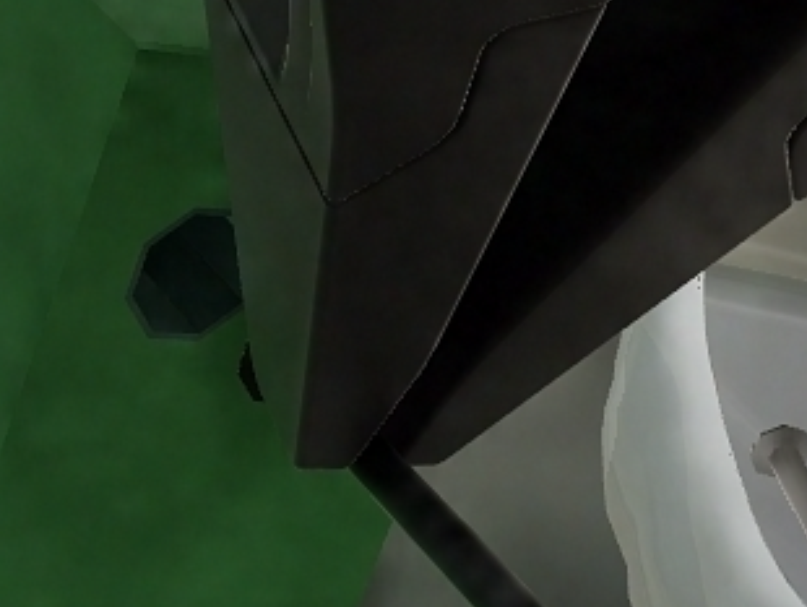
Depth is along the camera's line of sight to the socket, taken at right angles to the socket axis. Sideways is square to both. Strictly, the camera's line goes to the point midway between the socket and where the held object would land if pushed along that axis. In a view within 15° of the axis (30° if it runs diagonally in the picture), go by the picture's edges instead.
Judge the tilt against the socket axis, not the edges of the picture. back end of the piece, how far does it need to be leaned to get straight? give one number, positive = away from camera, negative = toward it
+16°
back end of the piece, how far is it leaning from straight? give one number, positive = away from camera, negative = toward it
-16°
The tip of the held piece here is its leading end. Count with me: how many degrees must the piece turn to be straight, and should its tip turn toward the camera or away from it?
16 degrees, toward the camera.
